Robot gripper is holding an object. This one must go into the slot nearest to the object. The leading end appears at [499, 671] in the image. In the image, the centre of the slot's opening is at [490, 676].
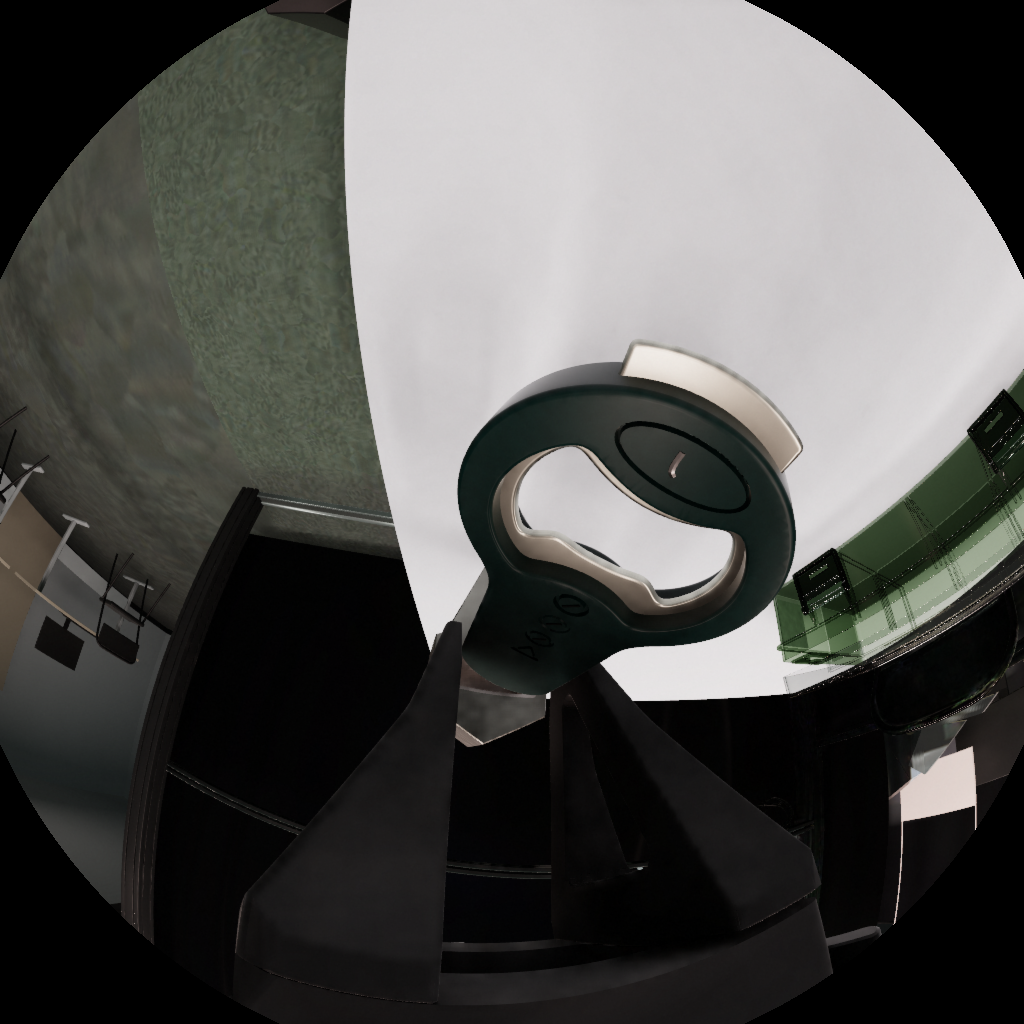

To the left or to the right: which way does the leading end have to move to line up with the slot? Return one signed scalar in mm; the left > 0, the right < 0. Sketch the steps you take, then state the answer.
Leading end at [499, 671], slot at [490, 676]
Gap along the axis ≈ 15.0 mm
Pushed straight in, it lands at [488, 681]
Its miss has a component of 1.8 px to the left
Scale that way ≈ 3.01 px/mm
Offset = 1.8 / 3.01 = 0.6 mm
Final answer: -0.6

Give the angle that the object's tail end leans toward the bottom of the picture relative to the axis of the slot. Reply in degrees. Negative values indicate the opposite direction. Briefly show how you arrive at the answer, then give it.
Leading end at [499, 671]
50 mm back along its center line: [563, 603]
If it were straight, that would be at [567, 607]
The difference has a component of 4.3 px toward the top of the picture
At about 5.08 px/mm, that's 4.3 / 5.08 = 0.8 mm
Its tail end leans asin(0.8 / 50) = 1° that way, so its leading end points toward the bottom of the picture
Final answer: -1

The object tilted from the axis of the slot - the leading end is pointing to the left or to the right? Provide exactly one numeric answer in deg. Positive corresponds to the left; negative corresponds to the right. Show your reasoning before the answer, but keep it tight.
Leading end at [499, 671]
50 mm back along its center line: [563, 603]
If it were straight, that would be at [567, 607]
The difference has a component of 3.1 px to the left
At about 5.15 px/mm, that's 3.1 / 5.15 = 0.6 mm
Its tail end leans asin(0.6 / 50) = 1° that way, so its leading end points to the right
Final answer: -1

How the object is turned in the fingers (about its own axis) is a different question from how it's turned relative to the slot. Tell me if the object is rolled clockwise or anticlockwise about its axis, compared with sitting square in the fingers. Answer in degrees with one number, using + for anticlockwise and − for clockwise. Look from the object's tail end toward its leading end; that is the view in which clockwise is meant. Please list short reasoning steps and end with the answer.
Across its leading end, its midline runs from [481, 661] to [518, 680]
Square in the fingers, that would run from [479, 668] to [519, 673]
So it's rolled about 21° clockwise
Final answer: -21

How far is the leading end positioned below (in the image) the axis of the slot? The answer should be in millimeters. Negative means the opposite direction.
1.7

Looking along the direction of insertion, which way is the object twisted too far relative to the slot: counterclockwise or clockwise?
clockwise

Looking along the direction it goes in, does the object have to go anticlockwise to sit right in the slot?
Yes
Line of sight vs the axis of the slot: 18°
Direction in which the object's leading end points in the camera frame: [-0.26, 0.60, 0.76]
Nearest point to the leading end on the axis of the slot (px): [501, 666]
